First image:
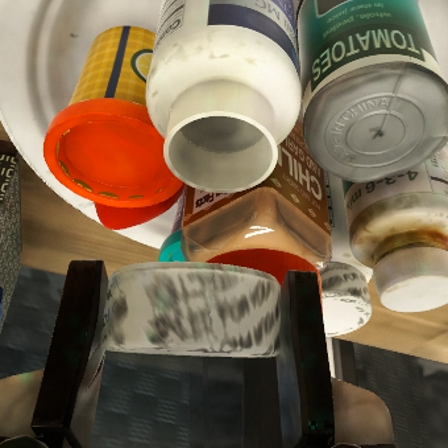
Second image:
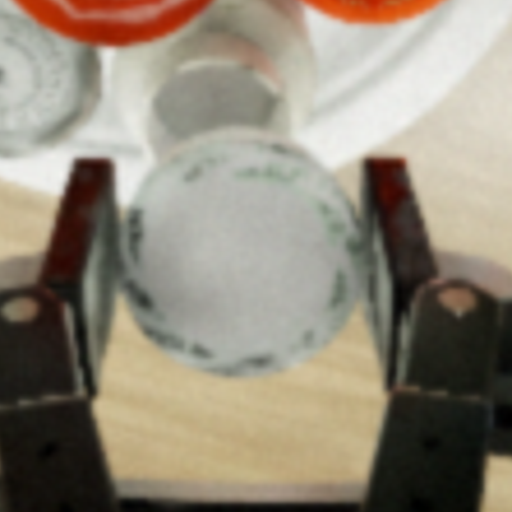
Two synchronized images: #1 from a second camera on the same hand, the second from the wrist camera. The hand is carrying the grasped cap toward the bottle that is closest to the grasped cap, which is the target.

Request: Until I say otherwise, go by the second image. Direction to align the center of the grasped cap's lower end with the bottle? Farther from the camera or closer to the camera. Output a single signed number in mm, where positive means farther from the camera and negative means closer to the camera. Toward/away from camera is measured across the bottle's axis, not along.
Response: 0.3
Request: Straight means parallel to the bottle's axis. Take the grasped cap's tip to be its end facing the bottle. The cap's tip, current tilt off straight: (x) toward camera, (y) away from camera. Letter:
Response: y
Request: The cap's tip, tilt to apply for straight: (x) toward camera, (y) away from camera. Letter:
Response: x
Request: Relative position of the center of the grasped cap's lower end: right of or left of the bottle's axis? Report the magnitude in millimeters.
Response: 4.2 mm right
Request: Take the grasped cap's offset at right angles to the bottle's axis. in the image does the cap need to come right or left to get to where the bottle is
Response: left
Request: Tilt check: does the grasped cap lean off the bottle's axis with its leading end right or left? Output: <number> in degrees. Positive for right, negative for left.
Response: 0
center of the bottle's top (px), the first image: (220, 156)
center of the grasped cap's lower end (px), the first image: (196, 276)
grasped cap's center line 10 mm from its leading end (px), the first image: (193, 320)
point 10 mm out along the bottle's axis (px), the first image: (219, 184)
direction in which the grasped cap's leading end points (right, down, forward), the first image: [0.04, -0.97, 0.26]
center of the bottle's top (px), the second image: (214, 128)
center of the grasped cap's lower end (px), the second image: (238, 235)
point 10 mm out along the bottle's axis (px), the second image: (214, 153)
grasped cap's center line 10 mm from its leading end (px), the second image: (239, 250)
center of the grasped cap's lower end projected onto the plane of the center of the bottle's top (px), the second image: (234, 127)
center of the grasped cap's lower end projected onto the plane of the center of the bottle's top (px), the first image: (205, 155)
